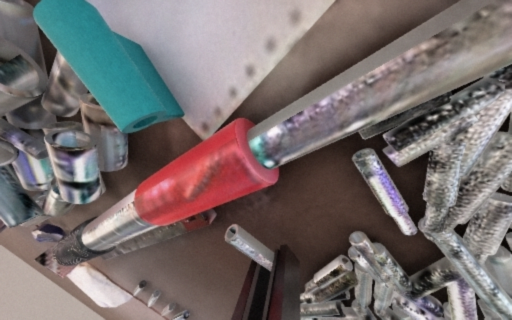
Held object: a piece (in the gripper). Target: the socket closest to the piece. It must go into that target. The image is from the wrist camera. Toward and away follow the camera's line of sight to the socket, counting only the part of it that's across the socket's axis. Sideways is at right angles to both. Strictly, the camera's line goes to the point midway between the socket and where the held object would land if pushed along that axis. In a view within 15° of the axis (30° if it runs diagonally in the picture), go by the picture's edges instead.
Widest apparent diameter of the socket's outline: 28 px
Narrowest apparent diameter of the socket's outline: 6 px
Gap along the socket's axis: 60.0 mm
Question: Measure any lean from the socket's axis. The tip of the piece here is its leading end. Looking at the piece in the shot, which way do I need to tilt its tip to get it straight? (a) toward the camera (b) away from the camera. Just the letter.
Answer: b
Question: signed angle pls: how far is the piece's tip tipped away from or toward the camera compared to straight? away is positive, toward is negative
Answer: -10°
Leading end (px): (231, 232)
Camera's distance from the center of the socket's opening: 8.1 cm
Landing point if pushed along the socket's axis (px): (149, 118)
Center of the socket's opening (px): (145, 122)
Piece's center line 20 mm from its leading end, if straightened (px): (252, 261)
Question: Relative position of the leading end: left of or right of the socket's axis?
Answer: Right
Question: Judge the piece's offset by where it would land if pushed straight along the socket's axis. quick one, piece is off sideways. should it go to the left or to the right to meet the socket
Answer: to the left
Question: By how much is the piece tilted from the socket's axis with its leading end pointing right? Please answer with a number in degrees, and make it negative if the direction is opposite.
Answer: -14
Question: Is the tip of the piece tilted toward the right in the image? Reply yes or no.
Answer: no
